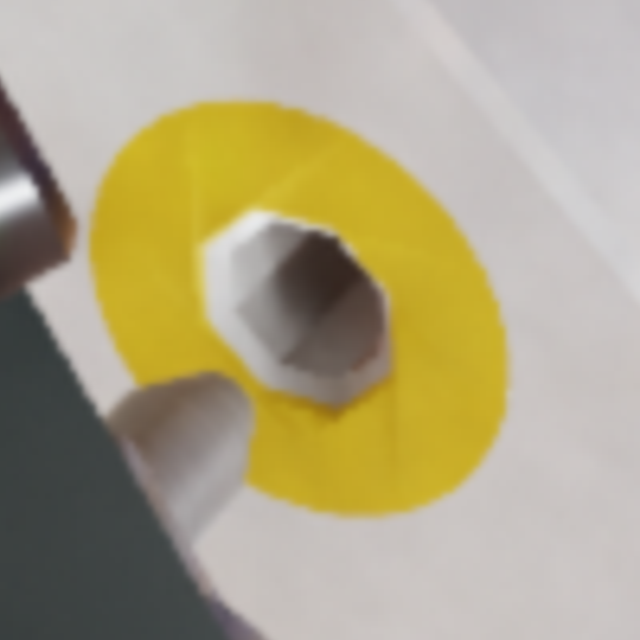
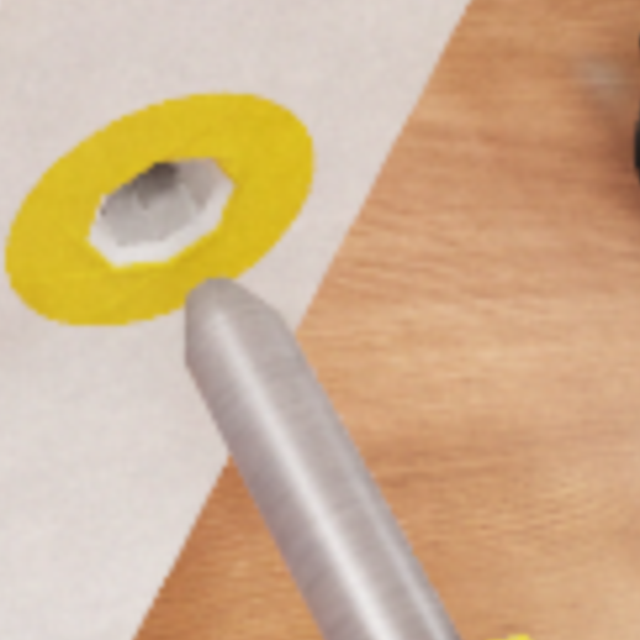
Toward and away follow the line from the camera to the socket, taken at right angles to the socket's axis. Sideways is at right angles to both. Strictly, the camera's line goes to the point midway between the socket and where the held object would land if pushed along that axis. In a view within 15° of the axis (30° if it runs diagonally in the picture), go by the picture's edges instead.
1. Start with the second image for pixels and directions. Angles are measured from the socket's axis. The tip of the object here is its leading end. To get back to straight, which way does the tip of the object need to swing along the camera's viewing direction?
Toward the camera
